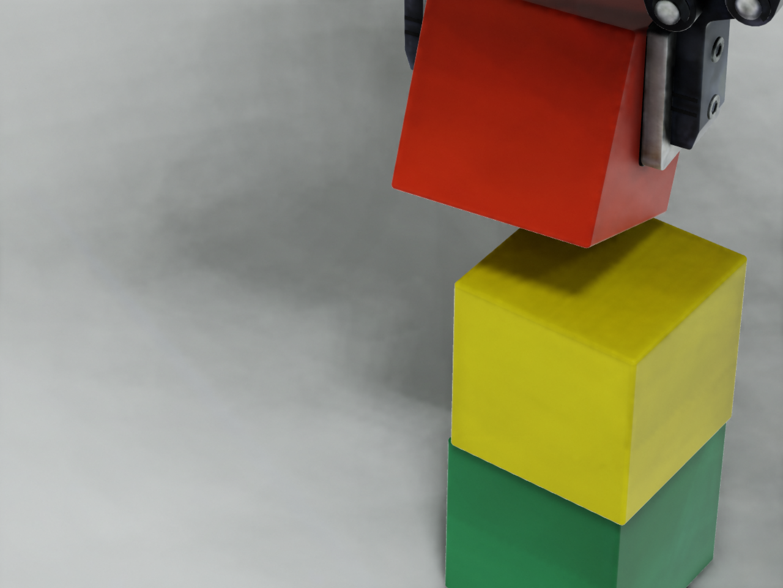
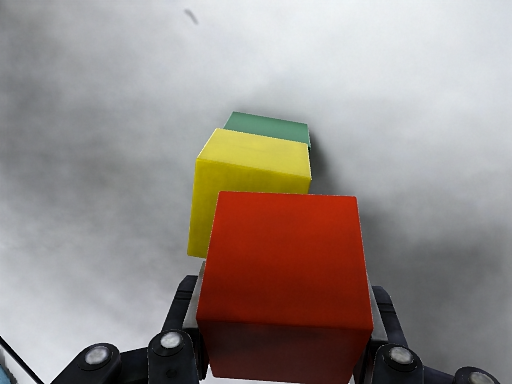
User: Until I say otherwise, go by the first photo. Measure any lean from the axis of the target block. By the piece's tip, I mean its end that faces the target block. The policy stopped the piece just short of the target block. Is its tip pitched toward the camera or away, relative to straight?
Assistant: Its tip is pitched toward the camera.

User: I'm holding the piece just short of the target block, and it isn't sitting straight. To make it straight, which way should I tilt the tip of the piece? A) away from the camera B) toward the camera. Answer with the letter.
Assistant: A

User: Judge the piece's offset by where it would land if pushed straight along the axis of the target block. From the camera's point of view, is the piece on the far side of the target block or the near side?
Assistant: The far side

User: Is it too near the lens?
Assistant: No

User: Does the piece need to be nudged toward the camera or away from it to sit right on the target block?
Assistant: Toward it

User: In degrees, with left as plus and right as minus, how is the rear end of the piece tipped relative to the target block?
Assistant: -8.7°

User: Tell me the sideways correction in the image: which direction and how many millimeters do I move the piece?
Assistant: Right, 17 mm
